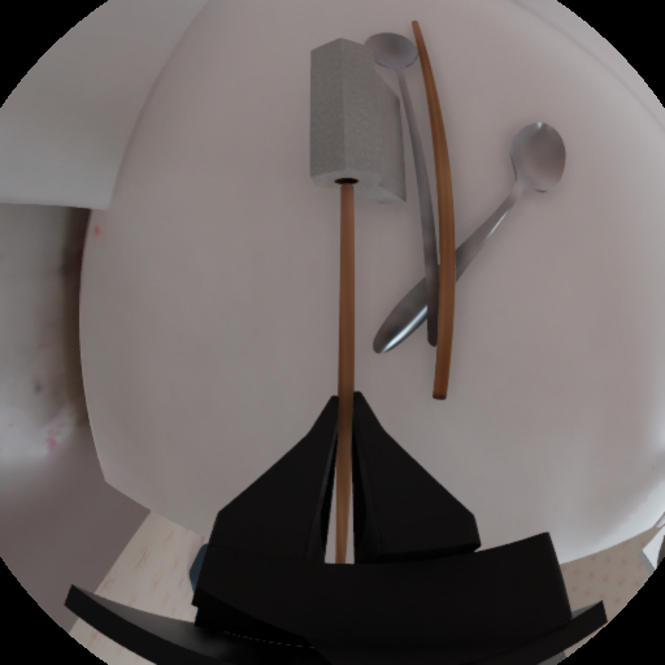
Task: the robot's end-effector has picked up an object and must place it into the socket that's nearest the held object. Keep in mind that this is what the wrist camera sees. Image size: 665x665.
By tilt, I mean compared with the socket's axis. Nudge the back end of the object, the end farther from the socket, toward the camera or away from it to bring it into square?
Toward the camera
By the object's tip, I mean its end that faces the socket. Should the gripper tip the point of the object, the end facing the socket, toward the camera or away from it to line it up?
Away from it
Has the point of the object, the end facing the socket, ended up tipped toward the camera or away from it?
Toward the camera
